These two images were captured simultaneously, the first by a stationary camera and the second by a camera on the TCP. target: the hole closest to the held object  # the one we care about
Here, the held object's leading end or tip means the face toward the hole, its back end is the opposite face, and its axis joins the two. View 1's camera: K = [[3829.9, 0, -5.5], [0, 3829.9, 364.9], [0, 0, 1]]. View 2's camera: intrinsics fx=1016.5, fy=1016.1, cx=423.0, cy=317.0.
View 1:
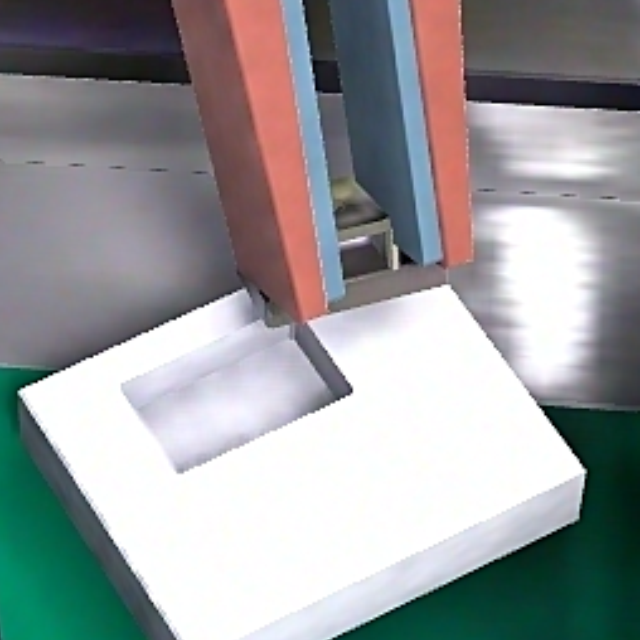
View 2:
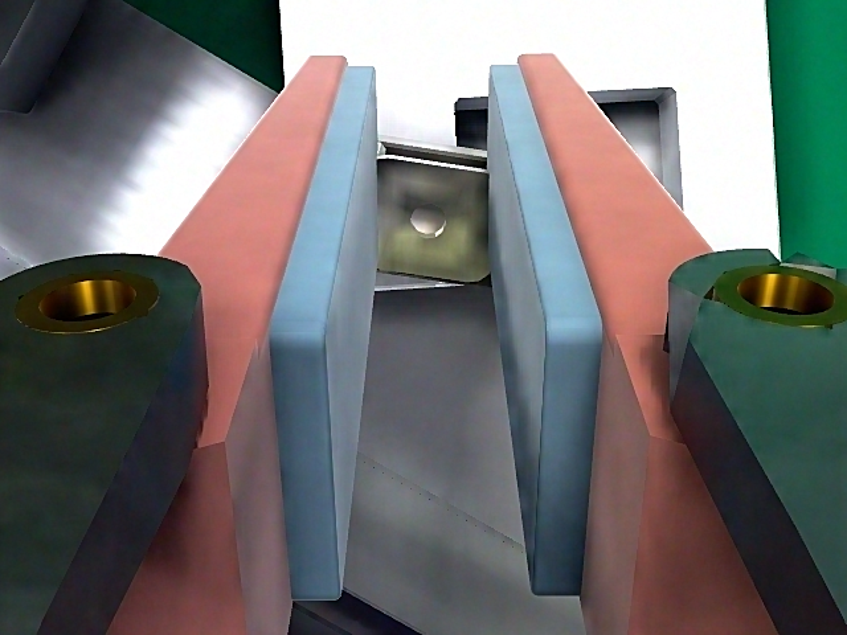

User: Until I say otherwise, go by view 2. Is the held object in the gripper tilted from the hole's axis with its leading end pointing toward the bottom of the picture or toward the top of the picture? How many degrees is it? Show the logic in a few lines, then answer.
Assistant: Leading end at [418, 205]
10 mm back along its center line: [417, 225]
If it were straight, that would be at [422, 195]
The difference has a component of 29.2 px toward the bottom of the picture
At about 9.06 px/mm, that's 29.2 / 9.06 = 3.2 mm
Its back end leans asin(3.2 / 10) = 19° that way, so its leading end points toward the top of the picture
So: up, 19 degrees
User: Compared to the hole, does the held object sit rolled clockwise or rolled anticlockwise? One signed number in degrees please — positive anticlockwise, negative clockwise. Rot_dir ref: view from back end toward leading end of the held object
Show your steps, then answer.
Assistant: Across its leading end, its midline runs from [307, 188] to [527, 221]
Matched to the hole, that would run from [307, 211] to [529, 199]
So it's rolled about 12° clockwise
So: -12
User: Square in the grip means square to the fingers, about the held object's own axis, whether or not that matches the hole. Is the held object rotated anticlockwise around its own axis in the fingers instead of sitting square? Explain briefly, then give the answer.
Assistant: Across its leading end, its midline runs from [307, 188] to [527, 221]
Square in the fingers, that would run from [307, 205] to [529, 204]
So it's rolled about 9° clockwise
So: no
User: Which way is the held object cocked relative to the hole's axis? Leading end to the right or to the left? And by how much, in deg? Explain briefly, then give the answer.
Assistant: Leading end at [418, 205]
10 mm back along its center line: [417, 225]
If it were straight, that would be at [422, 195]
The difference has a component of 5.1 px to the left
At about 9.05 px/mm, that's 5.1 / 9.05 = 0.6 mm
Its back end leans asin(0.6 / 10) = 3° that way, so its leading end points to the right
So: right, 3 degrees
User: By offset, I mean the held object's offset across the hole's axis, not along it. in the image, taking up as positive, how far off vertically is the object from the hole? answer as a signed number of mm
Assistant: -6.6 mm
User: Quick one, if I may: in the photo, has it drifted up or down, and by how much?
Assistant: Down, 6.6 mm
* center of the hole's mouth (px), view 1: [236, 388]
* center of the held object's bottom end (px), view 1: [342, 277]
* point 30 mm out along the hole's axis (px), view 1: [239, 262]
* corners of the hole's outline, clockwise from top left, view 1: [116, 385], [293, 304], [356, 392], [177, 475]
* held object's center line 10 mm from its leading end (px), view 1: [337, 219]
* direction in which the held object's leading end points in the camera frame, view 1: [0.12, 0.79, 0.60]
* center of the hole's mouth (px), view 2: [569, 160]
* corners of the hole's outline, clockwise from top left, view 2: [453, 98], [676, 86], [684, 221], [462, 234]
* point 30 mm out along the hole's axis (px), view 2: [629, 114]
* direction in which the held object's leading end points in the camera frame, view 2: [0.01, -0.33, 0.95]
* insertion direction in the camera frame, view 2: [-0.05, 0.00, 1.00]
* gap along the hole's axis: 6.7 mm
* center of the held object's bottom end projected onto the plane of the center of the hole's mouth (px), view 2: [415, 210]
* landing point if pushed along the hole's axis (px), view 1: [340, 305]
